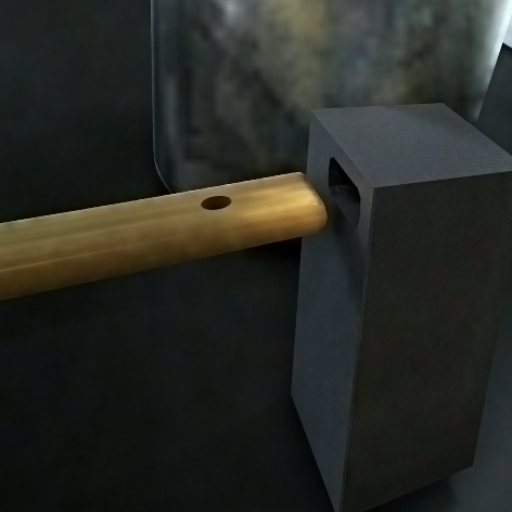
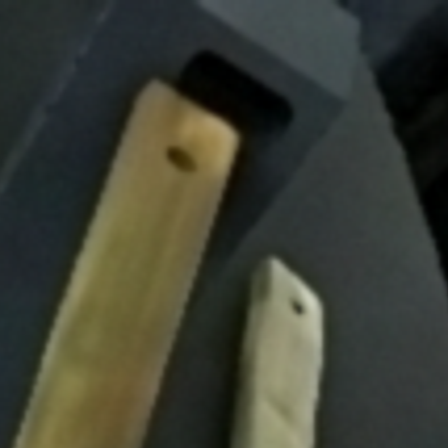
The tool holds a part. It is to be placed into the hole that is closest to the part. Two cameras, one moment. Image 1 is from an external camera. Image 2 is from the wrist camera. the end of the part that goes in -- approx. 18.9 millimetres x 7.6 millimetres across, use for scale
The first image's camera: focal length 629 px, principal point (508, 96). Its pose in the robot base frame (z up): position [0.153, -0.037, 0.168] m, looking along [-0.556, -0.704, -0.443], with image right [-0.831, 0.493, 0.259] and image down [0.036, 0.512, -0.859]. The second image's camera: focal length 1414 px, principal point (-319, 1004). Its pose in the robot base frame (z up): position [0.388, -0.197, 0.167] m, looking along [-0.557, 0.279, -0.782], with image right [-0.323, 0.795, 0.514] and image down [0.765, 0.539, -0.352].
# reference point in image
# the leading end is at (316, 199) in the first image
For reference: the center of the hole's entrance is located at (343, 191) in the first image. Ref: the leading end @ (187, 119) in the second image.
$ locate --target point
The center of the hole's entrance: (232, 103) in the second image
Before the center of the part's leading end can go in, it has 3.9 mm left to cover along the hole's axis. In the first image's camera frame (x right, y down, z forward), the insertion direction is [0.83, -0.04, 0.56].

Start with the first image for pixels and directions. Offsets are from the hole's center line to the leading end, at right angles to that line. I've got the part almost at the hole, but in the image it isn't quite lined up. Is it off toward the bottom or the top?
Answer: bottom

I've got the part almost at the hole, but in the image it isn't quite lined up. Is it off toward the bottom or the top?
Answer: bottom
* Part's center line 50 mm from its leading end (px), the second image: (133, 277)

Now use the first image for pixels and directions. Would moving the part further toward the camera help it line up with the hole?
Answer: Yes
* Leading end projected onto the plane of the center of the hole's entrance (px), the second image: (190, 110)
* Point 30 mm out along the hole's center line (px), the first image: (187, 210)

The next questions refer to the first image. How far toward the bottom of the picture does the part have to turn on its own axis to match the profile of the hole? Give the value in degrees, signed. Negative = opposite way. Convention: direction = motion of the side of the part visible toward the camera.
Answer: 1
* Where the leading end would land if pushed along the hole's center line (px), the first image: (333, 197)

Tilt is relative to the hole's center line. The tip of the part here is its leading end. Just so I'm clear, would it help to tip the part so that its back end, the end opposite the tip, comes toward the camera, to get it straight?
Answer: Yes

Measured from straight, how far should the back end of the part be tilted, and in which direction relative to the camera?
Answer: 2°, toward the camera
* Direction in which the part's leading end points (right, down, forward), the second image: [0.34, -0.79, 0.50]
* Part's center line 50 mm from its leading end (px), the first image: (34, 251)

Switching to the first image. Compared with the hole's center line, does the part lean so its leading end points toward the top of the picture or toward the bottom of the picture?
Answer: Up

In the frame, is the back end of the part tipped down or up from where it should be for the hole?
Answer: down
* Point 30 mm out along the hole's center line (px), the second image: (212, 182)

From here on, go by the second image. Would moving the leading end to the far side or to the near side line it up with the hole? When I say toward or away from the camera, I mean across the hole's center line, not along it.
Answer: Near side
